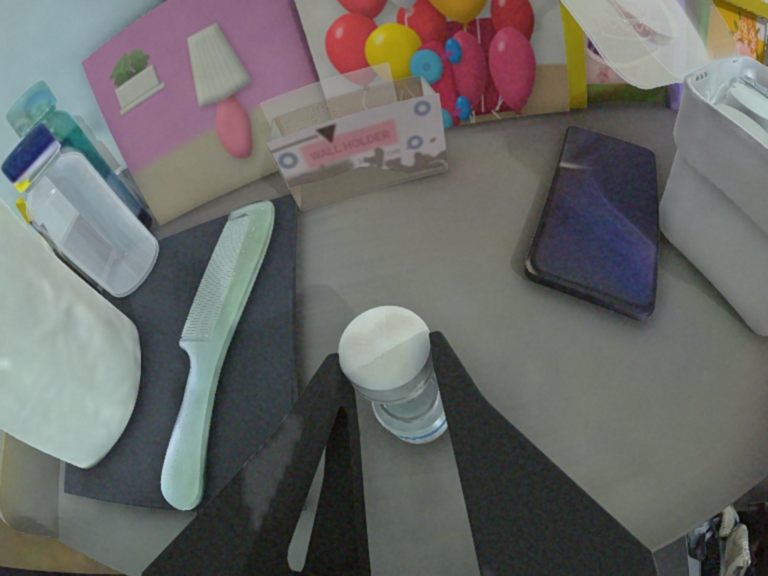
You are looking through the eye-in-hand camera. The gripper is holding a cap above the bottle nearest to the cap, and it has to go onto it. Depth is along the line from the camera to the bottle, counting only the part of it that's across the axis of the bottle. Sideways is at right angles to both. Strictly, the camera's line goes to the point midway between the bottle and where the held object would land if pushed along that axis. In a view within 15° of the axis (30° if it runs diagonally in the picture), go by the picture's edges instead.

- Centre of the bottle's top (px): (407,390)
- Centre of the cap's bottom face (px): (391,362)
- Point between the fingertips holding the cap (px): (388,356)
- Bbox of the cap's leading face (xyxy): [349, 323, 436, 404]
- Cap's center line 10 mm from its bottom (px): (384,348)
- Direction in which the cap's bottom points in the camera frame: [0.22, 0.58, 0.79]
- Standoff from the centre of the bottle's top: 14.4 mm
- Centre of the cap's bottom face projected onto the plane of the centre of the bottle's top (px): (399,375)
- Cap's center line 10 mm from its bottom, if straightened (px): (384,350)
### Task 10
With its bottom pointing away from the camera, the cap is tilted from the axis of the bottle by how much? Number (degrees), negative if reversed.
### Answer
-3.8
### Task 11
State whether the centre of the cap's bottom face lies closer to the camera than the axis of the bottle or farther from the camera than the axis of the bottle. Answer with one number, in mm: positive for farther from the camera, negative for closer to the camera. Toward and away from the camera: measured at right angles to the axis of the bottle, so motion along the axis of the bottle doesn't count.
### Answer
6.2
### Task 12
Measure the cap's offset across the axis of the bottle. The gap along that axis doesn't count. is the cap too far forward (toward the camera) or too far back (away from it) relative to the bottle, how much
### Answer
too far back, 6.2 mm
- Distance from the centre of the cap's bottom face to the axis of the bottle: 6.2 mm
